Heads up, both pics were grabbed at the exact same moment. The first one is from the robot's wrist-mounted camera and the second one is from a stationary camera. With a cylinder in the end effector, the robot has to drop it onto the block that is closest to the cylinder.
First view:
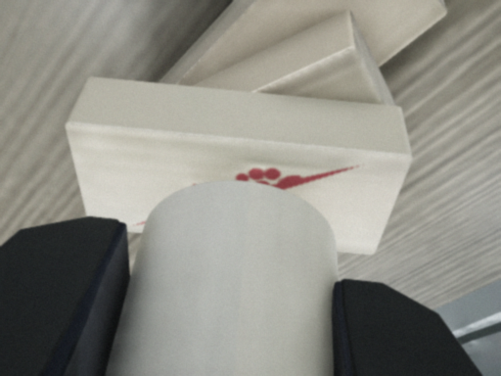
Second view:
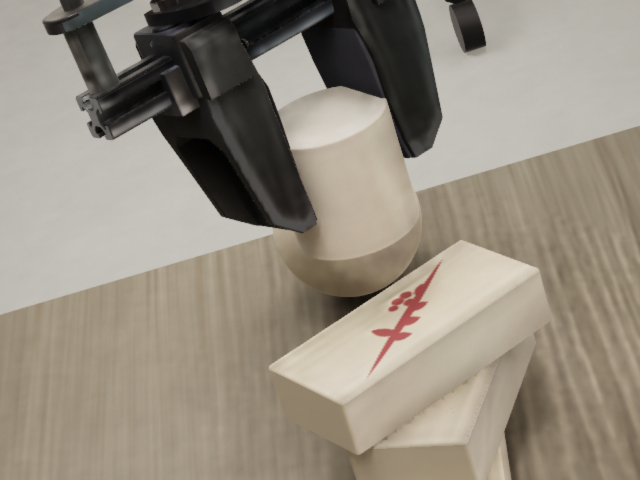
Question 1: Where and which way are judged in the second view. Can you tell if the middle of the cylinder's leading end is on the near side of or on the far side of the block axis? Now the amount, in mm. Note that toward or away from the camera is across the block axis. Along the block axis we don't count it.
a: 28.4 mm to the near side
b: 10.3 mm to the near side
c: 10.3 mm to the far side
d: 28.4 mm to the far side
c
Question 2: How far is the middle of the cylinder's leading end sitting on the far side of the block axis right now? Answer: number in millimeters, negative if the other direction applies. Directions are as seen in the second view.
10.3
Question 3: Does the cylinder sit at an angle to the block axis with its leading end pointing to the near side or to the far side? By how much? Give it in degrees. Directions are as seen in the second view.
0°
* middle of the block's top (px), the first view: (235, 197)
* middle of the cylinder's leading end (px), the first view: (239, 247)
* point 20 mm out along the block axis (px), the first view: (224, 284)
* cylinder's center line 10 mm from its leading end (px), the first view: (233, 304)
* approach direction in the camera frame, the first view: [0.07, -0.72, 0.69]
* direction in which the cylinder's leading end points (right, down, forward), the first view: [0.06, -0.71, 0.70]
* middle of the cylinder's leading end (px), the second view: (358, 227)
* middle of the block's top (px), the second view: (404, 316)
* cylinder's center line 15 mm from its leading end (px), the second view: (341, 171)
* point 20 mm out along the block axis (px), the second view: (382, 244)
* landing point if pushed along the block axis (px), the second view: (381, 300)
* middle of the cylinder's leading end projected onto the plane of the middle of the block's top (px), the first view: (248, 156)
